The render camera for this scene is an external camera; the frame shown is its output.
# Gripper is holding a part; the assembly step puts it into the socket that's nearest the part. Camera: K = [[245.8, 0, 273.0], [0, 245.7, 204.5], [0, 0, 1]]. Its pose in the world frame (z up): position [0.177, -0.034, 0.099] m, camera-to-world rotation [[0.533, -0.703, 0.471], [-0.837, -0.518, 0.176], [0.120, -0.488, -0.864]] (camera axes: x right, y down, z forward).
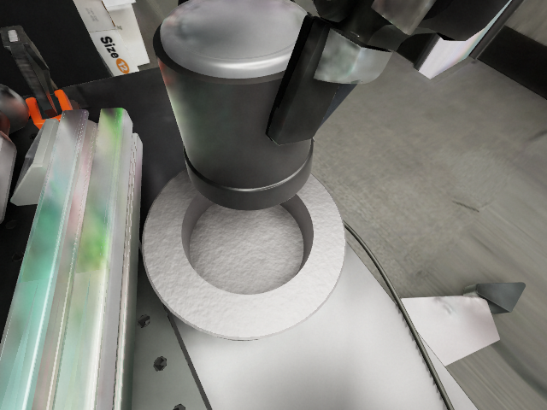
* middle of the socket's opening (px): [249, 226]
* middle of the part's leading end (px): [250, 157]
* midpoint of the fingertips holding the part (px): [236, 102]
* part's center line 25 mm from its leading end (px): [247, 125]
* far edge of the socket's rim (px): [253, 173]
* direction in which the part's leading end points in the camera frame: [-0.02, 0.51, 0.86]
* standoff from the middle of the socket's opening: 18.2 mm
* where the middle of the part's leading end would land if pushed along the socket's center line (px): [249, 175]

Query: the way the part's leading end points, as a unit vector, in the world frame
[0.03, -0.10, -0.99]

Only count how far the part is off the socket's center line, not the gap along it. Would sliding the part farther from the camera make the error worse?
Yes

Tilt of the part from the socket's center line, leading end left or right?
right

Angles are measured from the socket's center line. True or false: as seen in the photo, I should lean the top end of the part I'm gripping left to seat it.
False

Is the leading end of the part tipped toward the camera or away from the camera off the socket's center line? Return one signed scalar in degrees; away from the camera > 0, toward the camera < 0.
-1

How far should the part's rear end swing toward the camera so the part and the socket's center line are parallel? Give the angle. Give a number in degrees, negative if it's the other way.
1

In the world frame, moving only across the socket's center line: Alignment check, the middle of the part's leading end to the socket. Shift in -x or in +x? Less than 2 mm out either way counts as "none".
-x

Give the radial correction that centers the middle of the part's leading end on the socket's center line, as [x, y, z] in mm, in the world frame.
[-30.5, -21.8, 0.0]
